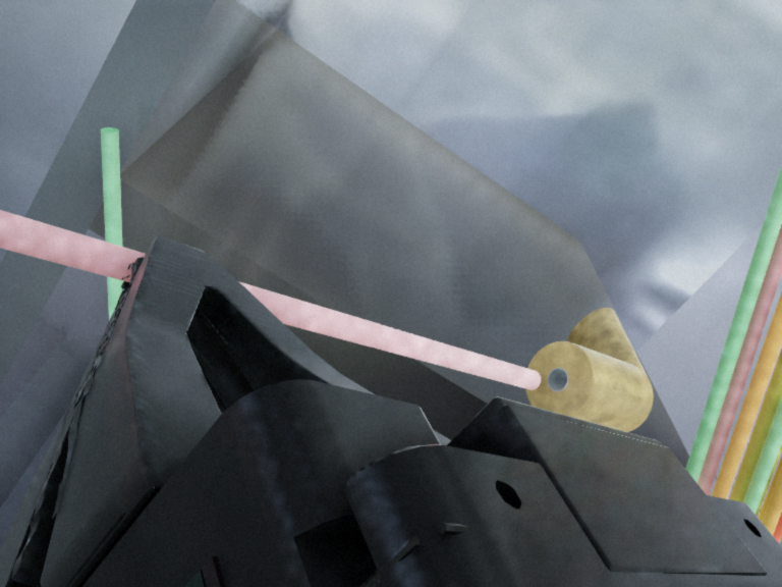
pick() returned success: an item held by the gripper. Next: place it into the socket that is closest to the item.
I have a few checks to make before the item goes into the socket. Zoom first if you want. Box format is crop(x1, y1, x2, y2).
crop(470, 300, 610, 440)
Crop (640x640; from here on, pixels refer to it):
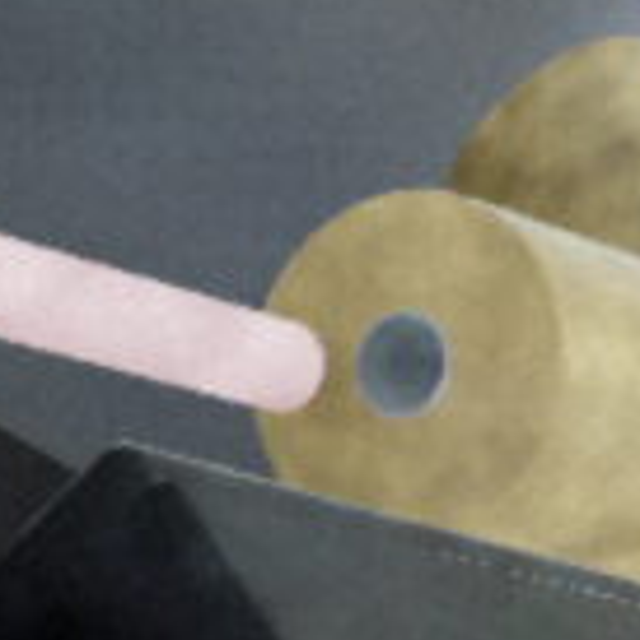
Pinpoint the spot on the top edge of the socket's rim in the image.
(414, 316)
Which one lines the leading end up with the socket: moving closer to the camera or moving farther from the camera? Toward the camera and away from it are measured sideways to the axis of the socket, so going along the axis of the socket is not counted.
Closer
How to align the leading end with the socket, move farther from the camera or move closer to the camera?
Closer
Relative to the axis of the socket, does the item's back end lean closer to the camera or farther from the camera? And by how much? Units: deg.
0°
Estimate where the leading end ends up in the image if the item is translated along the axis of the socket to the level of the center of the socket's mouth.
(372, 391)
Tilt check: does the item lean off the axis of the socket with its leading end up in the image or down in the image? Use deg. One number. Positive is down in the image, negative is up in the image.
0
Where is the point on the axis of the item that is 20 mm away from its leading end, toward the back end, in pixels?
(102, 315)
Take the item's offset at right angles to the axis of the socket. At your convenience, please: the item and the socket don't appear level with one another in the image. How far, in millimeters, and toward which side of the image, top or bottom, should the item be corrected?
Toward the top, 2.3 mm
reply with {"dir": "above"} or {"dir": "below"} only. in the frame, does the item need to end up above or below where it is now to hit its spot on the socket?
{"dir": "above"}
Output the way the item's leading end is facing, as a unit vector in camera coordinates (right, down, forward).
[0.68, 0.24, 0.69]
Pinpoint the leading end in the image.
(284, 367)
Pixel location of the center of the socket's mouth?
(401, 364)
